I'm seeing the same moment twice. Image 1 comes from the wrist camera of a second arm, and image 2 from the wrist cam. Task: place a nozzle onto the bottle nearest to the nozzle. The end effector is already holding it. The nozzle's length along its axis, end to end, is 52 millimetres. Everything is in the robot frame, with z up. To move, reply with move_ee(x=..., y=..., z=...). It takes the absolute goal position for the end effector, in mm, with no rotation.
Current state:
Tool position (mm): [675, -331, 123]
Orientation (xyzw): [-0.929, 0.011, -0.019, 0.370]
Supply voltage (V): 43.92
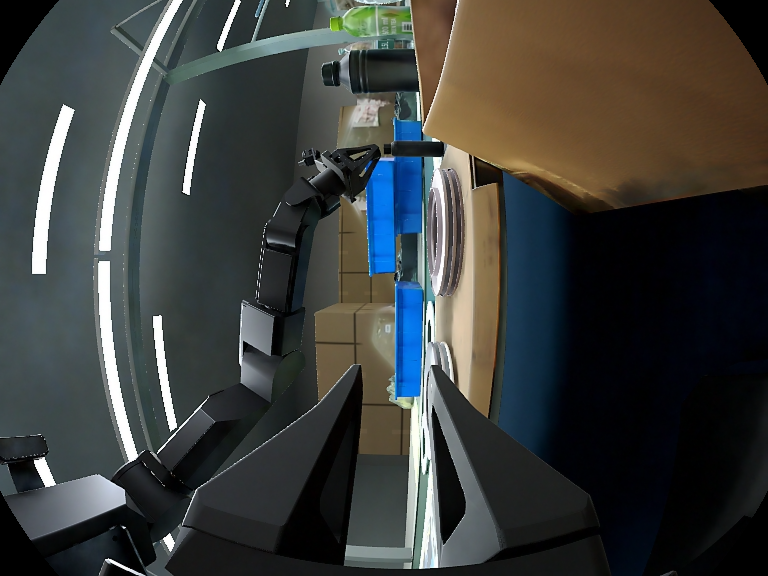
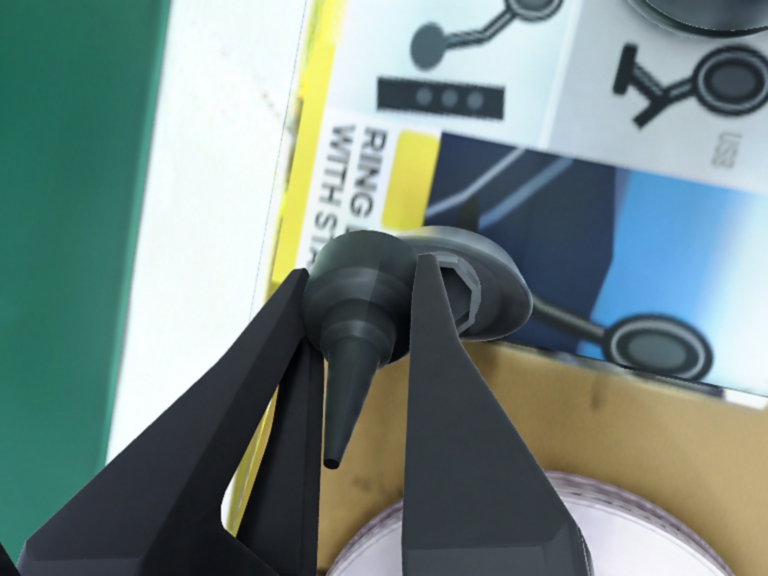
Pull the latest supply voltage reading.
43.92 V
